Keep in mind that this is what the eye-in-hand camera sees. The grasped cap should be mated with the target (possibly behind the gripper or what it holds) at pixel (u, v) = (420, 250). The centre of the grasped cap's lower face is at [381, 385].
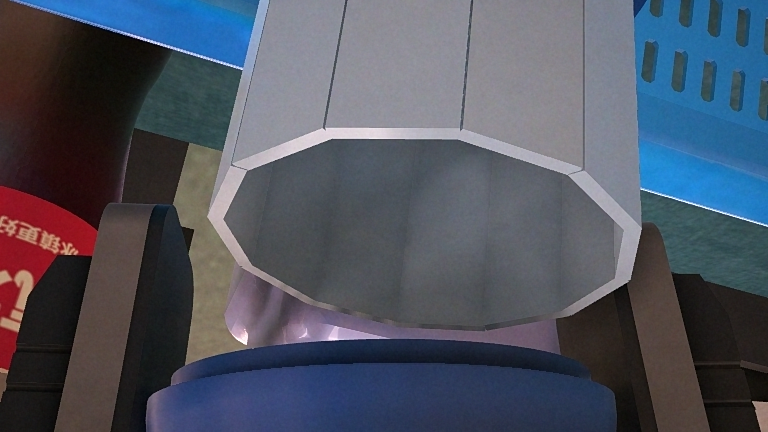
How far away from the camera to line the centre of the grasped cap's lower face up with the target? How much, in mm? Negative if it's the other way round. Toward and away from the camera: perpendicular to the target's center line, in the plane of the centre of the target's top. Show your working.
Leading end at [381, 385], target at [420, 250]
Gap along the axis ≈ 8.5 mm
Pushed straight on, it lands at [390, 307]
Its miss has a component of 59.9 px away from the camera
Scale that way ≈ 4.28 px/mm
Offset = 59.9 / 4.28 = 14.0 mm
So: -14.0
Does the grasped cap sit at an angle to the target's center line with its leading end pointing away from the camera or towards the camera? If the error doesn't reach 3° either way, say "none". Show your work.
If it were straight, the grasped cap would be seen about 72° from end-on
It's seen about 80° from end-on
Its back end leans 80 - 72 = 8° away from the camera, so its leading end points towards the camera
So: Towards
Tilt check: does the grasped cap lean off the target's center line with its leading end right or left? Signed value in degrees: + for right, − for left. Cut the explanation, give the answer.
-7
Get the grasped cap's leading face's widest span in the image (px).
418 px
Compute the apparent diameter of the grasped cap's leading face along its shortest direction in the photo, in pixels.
76 px
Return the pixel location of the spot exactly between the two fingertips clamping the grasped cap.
[382, 281]
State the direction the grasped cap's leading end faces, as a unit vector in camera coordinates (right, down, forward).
[-0.01, -0.93, 0.36]
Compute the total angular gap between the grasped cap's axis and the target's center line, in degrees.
11°
